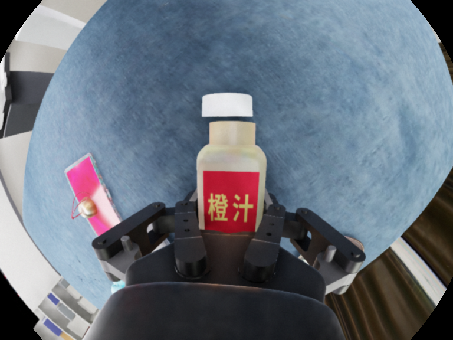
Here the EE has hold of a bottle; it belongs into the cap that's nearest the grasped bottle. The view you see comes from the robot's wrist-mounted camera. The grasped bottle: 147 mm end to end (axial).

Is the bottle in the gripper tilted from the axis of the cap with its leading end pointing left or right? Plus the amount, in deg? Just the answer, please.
1 degree right

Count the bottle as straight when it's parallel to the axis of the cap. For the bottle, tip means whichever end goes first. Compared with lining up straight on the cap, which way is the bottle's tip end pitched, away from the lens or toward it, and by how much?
Away from the lens, 7°

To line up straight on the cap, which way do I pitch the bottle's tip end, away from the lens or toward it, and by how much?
Toward the lens, 7°

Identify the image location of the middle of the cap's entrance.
[227, 116]

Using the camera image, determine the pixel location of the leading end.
[232, 123]

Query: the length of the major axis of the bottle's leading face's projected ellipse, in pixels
46

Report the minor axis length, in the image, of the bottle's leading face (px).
4

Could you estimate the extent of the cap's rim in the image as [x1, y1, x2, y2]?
[204, 116, 250, 116]

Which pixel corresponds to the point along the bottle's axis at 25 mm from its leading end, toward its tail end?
[232, 155]

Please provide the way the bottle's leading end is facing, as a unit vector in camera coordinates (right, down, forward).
[0.01, -0.98, -0.18]

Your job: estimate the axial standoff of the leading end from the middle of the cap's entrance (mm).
5

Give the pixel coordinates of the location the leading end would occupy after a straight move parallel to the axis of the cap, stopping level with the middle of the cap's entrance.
[232, 116]
